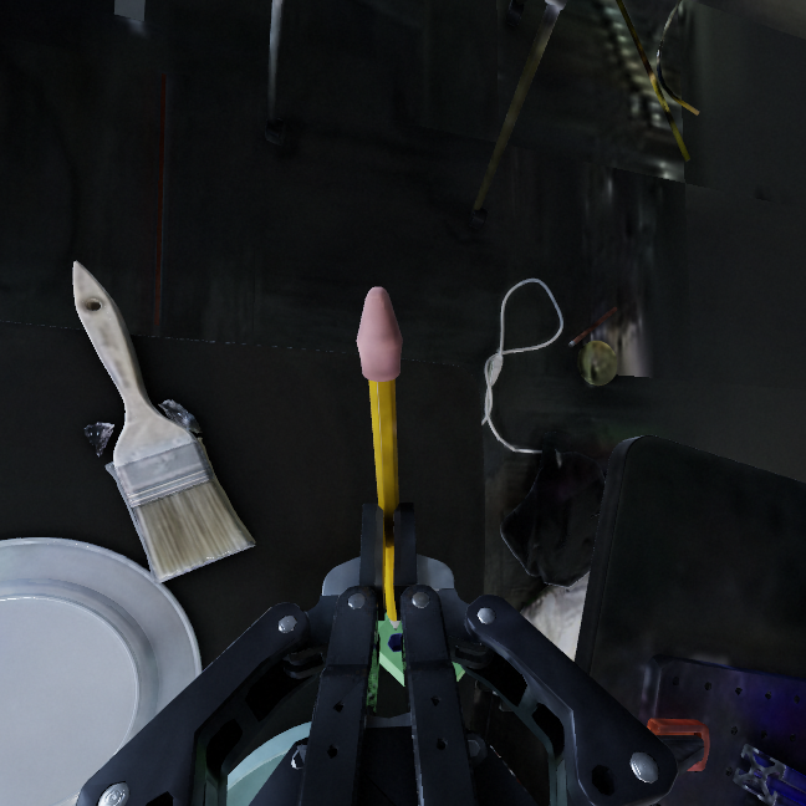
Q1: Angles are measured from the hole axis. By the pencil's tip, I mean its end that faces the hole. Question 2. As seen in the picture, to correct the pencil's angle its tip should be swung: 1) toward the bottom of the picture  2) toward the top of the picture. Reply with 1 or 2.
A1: 2

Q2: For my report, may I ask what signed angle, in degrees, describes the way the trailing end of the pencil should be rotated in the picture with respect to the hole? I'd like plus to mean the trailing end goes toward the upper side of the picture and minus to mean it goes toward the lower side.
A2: -14°

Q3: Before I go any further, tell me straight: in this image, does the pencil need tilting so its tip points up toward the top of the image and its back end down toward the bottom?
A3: Yes
